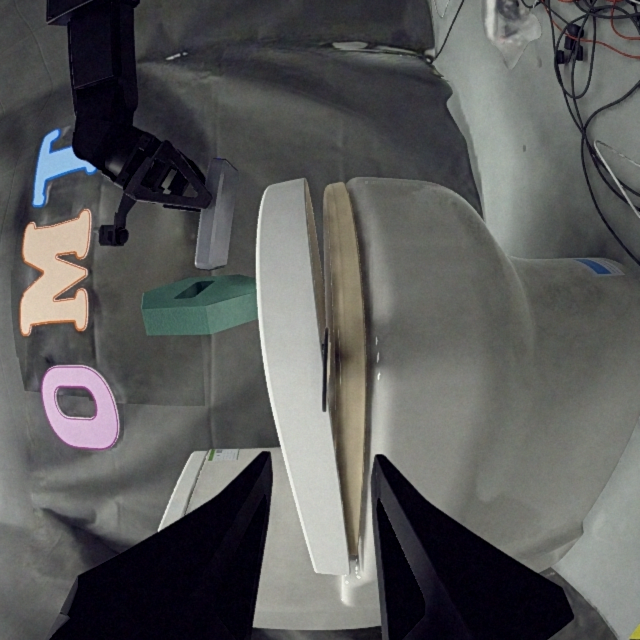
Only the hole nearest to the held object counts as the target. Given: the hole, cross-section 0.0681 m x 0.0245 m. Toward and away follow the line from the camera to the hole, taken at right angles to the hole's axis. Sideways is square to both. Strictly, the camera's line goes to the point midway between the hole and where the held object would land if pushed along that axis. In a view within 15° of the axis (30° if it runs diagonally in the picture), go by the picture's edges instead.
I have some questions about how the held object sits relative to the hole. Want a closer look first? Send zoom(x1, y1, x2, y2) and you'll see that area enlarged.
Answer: zoom(90, 110, 320, 340)
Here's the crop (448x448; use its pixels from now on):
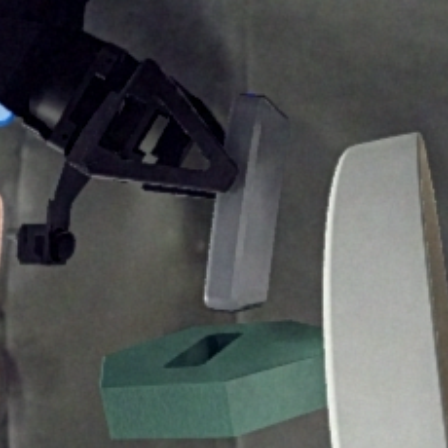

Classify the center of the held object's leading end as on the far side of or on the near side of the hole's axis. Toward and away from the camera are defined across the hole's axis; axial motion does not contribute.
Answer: far side

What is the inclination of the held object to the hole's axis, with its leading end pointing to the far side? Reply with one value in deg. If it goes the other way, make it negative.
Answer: -3.8

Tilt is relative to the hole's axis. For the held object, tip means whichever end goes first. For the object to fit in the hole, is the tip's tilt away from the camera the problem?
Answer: No

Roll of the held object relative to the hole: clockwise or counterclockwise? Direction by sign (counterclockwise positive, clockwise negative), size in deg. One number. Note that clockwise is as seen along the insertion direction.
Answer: +1.2

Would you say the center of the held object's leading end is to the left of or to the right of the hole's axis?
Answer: right

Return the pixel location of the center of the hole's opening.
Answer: (205, 348)

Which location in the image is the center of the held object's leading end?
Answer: (236, 308)

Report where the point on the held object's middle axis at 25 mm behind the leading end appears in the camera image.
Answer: (241, 265)

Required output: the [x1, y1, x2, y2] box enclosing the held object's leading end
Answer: [207, 304, 262, 313]

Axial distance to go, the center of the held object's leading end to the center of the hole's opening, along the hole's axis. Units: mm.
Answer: 16.4 mm

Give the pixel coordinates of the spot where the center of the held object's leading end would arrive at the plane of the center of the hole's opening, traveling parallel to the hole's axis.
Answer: (240, 336)

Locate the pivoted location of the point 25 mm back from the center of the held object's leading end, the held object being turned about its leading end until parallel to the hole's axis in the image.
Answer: (231, 265)
